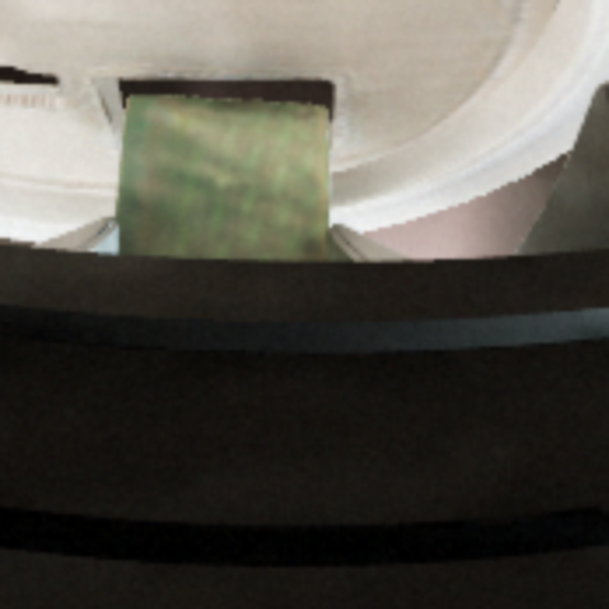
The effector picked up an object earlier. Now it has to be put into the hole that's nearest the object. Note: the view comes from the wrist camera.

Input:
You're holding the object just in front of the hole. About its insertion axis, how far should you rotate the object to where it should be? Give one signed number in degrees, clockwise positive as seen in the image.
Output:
-7.1°
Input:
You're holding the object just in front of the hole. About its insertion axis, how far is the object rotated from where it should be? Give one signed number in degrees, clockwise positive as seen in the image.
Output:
+7.1°
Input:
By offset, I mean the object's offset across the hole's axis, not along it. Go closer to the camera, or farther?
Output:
Farther.
